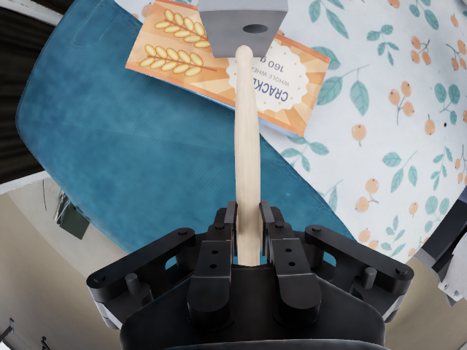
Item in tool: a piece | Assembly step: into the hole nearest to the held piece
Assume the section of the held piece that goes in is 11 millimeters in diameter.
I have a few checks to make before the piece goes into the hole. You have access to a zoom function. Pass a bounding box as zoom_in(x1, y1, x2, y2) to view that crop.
zoom_in(200, 0, 310, 110)
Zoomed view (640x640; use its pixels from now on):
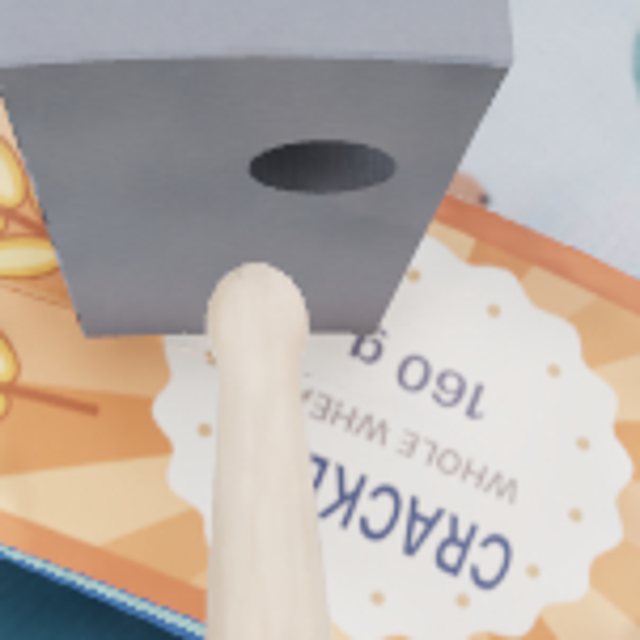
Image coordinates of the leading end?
(254, 266)
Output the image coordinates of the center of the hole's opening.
(322, 168)
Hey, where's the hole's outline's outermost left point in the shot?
(247, 169)
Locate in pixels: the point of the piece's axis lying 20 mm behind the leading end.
(261, 435)
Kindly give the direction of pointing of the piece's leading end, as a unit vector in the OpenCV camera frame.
[-0.03, -0.98, -0.20]
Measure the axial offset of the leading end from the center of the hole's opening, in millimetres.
12 mm
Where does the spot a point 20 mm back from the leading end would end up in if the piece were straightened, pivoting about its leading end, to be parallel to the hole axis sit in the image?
(259, 436)
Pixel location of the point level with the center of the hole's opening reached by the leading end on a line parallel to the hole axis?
(251, 168)
